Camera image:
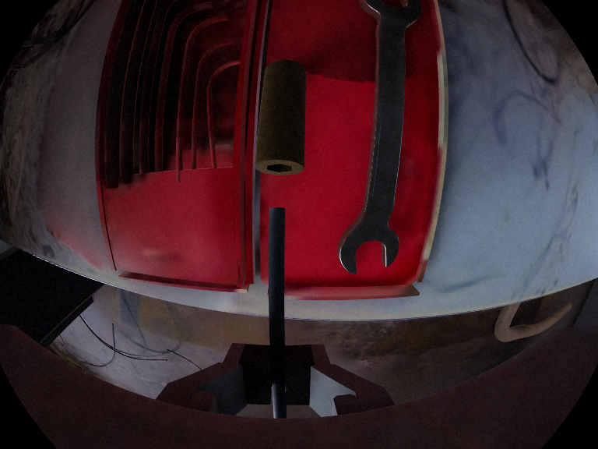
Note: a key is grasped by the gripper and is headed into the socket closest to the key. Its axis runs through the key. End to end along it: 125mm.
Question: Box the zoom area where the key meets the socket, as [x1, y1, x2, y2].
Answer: [220, 140, 370, 290]
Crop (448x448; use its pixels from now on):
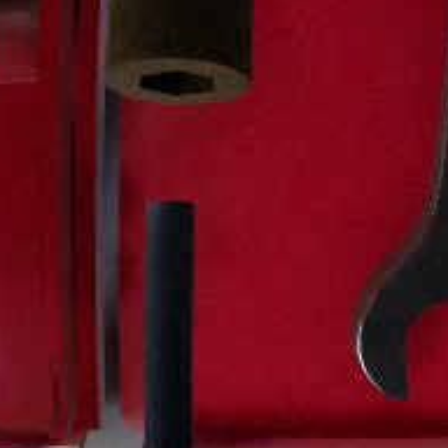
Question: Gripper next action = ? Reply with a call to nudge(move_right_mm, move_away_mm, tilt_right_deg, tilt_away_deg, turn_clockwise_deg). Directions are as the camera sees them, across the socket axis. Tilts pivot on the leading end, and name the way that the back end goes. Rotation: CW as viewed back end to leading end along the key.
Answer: nudge(0.2, -1.8, -1, -1, 0)
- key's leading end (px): (170, 203)
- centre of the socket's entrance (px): (177, 83)
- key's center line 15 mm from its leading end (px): (169, 334)
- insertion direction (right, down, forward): [0.03, -1.00, 0.07]
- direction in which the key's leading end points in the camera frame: [0.00, -1.00, 0.06]
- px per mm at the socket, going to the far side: 2.7
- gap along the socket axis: 13.9 mm
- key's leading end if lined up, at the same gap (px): (172, 201)
